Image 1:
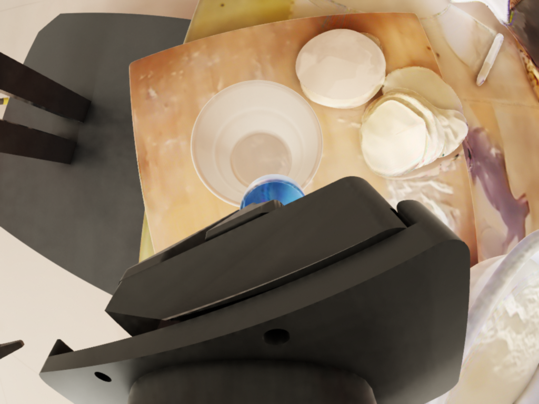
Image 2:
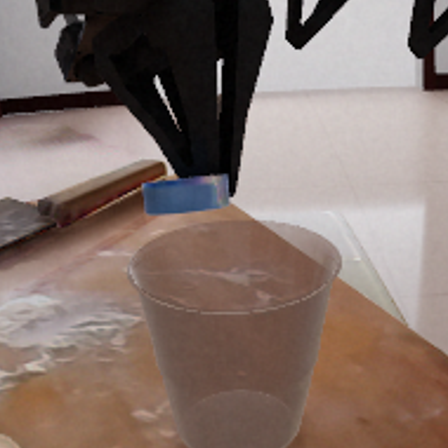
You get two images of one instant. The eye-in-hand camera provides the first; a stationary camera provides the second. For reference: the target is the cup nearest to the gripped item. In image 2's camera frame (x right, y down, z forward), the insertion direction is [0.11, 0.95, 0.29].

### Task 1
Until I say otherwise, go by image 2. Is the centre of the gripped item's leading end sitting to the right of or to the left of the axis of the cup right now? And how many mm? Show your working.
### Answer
Lower end at (188, 210), cup at (233, 258)
Gap along the axis ≈ 6.8 mm
Pushed straight in, it lands at (189, 226)
Its miss has a component of 42.5 px to the left
Scale that way ≈ 2.71 px/mm
Offset = 42.5 / 2.71 = 15.7 mm
Final answer: Left, 15.7 mm
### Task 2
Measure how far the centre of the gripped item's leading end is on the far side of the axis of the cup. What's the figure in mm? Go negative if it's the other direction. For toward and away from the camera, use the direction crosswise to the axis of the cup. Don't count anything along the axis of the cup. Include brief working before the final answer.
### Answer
Image 2: lower end at (188, 210), cup at (233, 258)
Image 1: lower end at (274, 205), cup at (255, 141)
Let g be the gap along the axis, d the offset away from image 2's camera, and s the offset to the right in image 2
s ≈ -15.7 mm
In image 2 it looks 19.7 mm out along the axis: 0.91 g + 0.42 d + 0.02 s = 19.7
In image 1 it looks -34.0 mm out along the axis: 0.22 g - 0.89 d + 0.41 s = -34.0
Solving: g = 6.9 mm, d = 32.7 mm
Final answer: 32.7
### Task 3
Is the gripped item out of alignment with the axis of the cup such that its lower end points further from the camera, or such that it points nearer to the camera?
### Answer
Nearer
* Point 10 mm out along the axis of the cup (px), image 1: (254, 137)
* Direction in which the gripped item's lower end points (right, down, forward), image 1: [0.02, -0.30, 0.95]
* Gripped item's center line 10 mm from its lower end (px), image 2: (185, 185)
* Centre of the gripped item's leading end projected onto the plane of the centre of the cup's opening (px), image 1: (274, 205)
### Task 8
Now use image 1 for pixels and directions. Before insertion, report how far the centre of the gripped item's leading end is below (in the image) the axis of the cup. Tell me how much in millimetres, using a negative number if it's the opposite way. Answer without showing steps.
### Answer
34.9
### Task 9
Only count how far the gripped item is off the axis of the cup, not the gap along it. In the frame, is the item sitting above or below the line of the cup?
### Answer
Below
